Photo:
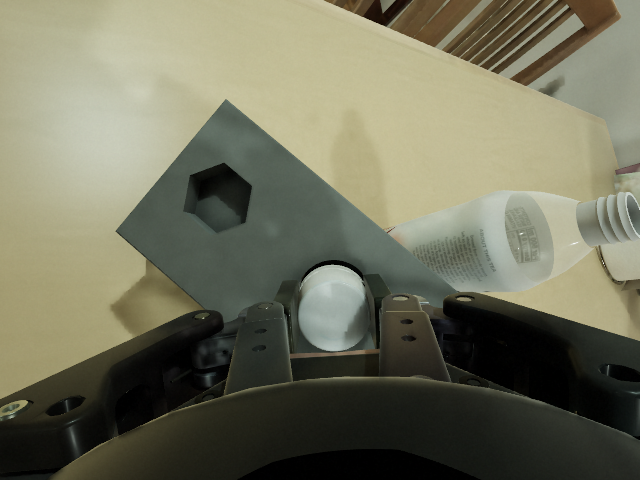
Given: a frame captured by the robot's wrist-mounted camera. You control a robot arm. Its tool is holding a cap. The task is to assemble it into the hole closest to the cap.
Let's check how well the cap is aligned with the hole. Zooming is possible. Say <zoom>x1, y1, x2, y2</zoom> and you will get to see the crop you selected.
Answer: <zoom>250, 240, 410, 400</zoom>
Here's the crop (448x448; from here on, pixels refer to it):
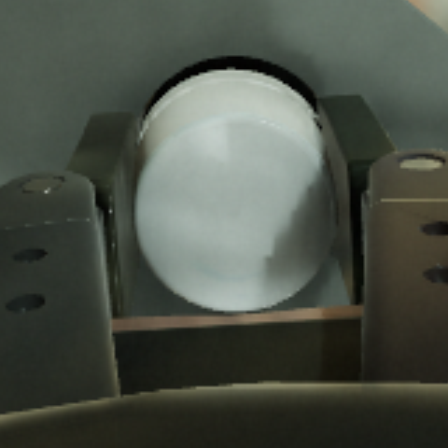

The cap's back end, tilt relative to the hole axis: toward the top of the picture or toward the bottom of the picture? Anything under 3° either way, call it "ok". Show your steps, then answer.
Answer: Leading end at [231, 166]
20 mm back along its center line: [234, 207]
If it were straight, that would be at [231, 187]
The difference has a component of 20.5 px toward the bottom of the picture
At about 6.97 px/mm, that's 20.5 / 6.97 = 2.9 mm
Its back end leans asin(2.9 / 20) = 8° that way, so its leading end points toward the top of the picture
=> Down

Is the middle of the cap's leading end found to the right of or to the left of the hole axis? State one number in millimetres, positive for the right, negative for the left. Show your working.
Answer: Leading end at [231, 166], hole at [234, 162]
Gap along the axis ≈ 5.5 mm
Pushed straight in, it lands at [231, 161]
Its miss has a component of 2.8 px to the left
Scale that way ≈ 5.85 px/mm
Offset = 2.8 / 5.85 = 0.5 mm
=> -0.5

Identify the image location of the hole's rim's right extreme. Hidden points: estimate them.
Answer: [341, 162]

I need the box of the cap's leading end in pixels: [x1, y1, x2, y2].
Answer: [132, 68, 331, 261]

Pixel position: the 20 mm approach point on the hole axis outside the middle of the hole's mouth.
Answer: [234, 182]

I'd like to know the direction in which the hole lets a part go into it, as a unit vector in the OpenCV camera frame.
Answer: [0.04, 0.02, 1.00]

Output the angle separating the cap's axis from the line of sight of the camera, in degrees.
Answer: 17°

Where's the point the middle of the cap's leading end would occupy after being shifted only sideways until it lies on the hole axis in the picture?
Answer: [234, 167]
